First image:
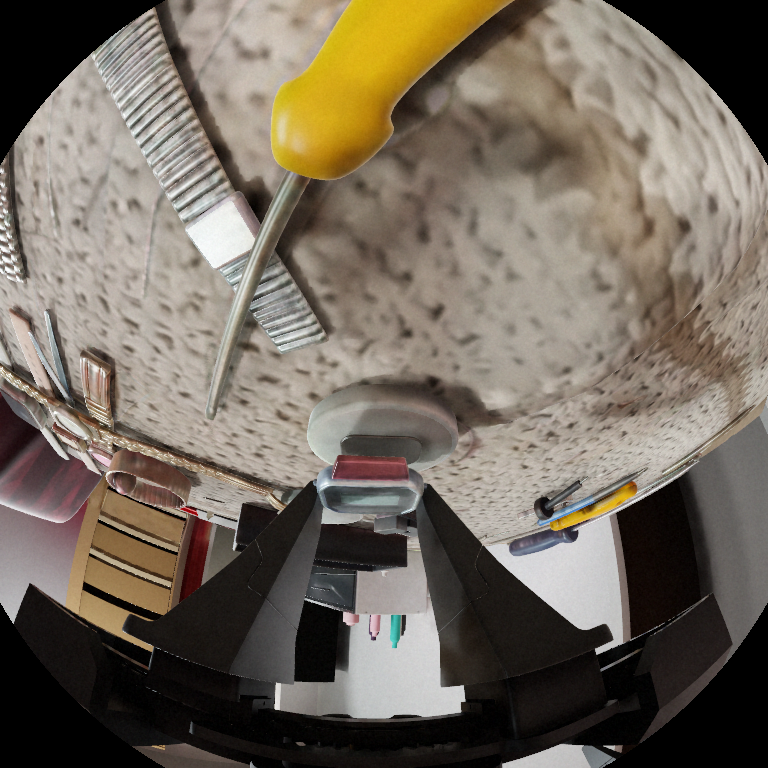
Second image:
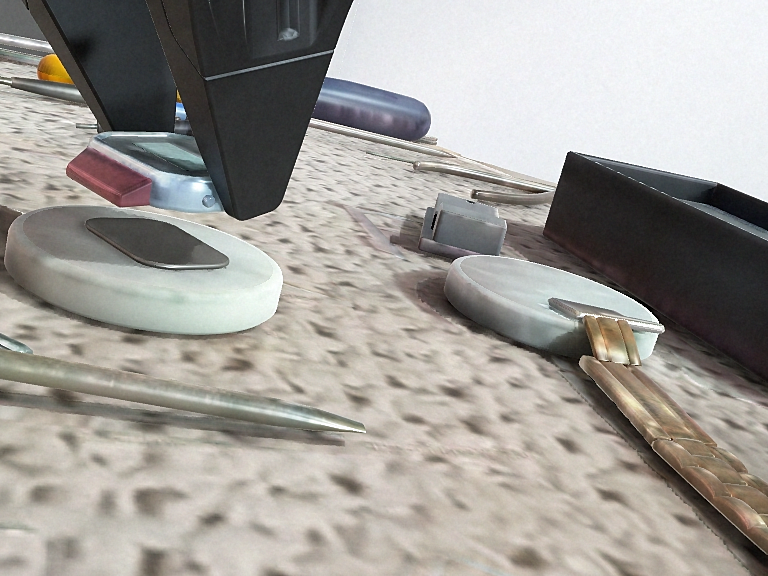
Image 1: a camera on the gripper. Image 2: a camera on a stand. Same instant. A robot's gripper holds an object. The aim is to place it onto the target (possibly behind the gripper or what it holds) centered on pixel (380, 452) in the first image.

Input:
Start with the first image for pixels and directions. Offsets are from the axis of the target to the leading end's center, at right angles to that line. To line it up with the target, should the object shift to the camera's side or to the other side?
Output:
the other side
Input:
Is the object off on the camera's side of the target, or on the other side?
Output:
the camera's side
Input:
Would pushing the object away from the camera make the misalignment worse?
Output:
No
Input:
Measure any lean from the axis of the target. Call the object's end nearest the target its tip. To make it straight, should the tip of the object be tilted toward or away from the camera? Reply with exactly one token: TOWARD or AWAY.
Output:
TOWARD
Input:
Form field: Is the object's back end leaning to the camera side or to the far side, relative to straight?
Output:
The back end leans 4° to the camera side.
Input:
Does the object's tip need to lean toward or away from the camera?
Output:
It needs to lean toward the camera.
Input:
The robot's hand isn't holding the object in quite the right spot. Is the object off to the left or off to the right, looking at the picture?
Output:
It's off to the left.
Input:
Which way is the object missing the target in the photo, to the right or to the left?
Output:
It's missing it to the left.
